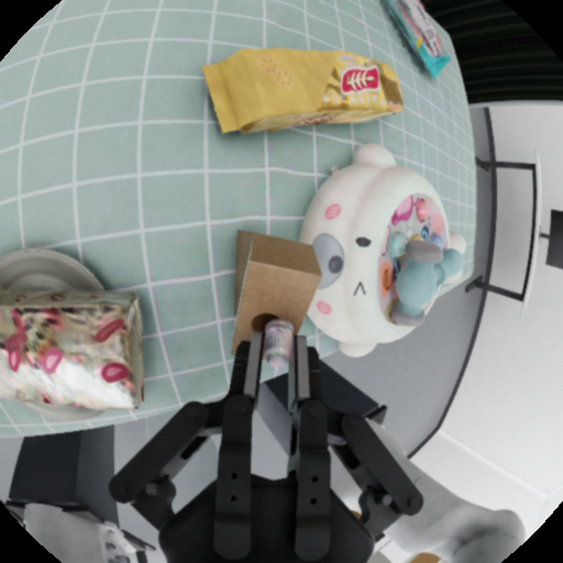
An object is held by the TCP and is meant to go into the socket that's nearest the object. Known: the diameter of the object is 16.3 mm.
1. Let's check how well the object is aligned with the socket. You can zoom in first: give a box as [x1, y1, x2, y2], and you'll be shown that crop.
[220, 280, 330, 390]
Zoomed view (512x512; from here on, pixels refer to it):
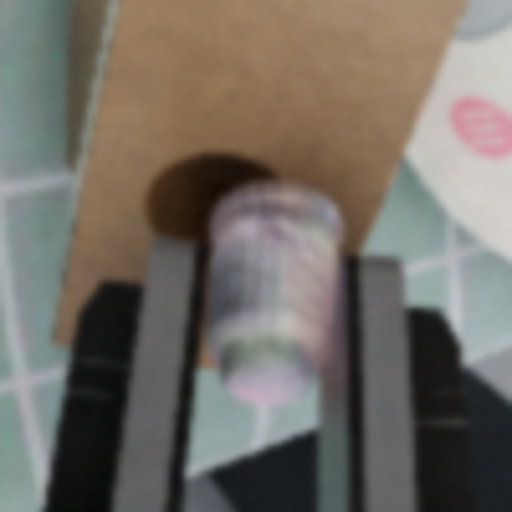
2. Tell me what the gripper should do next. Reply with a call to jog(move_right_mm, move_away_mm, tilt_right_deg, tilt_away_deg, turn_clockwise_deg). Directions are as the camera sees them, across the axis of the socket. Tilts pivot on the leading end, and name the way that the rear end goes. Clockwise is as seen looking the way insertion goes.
jog(-7.3, 0.7, 4, -5, 0)
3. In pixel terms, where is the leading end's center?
[276, 221]
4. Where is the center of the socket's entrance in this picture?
[218, 208]
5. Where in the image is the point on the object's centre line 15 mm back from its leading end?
[270, 317]
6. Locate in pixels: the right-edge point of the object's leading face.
[341, 223]
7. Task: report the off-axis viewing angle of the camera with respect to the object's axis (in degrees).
49
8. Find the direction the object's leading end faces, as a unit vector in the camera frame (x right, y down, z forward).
[0.04, -0.62, 0.78]
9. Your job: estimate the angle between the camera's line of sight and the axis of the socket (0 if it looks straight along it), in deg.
44
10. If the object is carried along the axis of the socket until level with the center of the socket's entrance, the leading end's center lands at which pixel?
[275, 204]
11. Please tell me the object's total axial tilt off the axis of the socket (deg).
6
